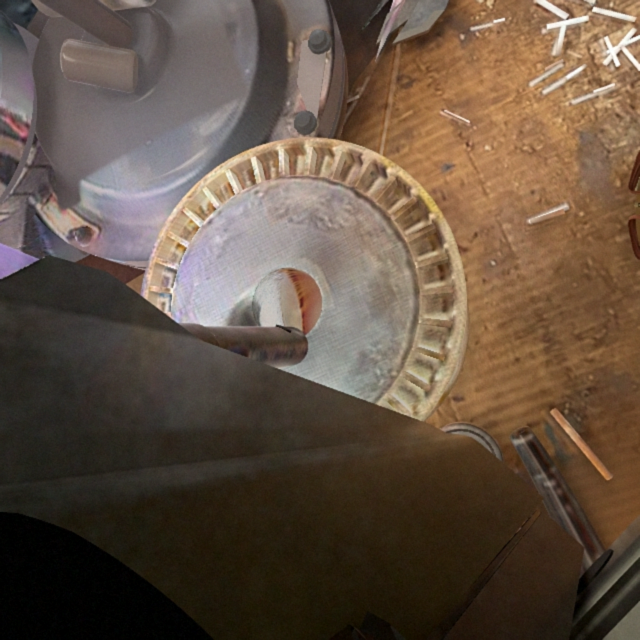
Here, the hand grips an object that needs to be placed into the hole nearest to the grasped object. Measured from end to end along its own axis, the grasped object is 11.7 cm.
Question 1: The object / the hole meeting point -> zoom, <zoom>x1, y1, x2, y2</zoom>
<zoom>150, 170, 450, 470</zoom>
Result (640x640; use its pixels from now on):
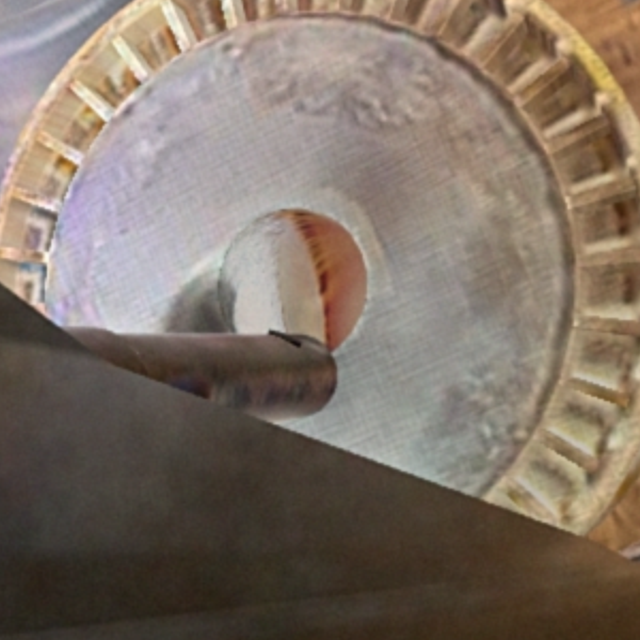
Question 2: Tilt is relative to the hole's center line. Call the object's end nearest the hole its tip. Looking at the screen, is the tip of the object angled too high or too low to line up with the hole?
Too high
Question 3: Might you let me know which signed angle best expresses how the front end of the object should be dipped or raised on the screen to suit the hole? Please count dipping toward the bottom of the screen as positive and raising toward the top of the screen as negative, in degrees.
+5°
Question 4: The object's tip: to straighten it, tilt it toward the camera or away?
Toward, by 2°.
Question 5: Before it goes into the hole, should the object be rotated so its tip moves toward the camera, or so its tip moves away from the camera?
It should be rotated so its tip moves toward the camera.
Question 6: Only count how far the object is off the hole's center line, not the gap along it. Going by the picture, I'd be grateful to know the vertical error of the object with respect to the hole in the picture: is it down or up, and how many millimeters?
Down, 14.3 mm
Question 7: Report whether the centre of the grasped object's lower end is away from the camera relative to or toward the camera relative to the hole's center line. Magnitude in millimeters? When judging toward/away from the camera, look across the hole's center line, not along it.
toward, 6.5 mm
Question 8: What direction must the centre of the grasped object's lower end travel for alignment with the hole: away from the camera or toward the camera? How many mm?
away, 6.5 mm
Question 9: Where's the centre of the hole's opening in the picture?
(291, 286)
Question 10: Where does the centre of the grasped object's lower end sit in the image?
(298, 375)
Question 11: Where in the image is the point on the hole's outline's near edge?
(365, 304)
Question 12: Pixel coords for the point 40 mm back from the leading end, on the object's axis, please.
(198, 385)
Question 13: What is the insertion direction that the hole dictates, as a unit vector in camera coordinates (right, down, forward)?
[0.29, 0.10, 0.95]
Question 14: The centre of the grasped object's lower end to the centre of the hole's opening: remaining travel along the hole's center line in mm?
2.9 mm
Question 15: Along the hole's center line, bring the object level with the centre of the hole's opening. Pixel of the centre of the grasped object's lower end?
(304, 376)
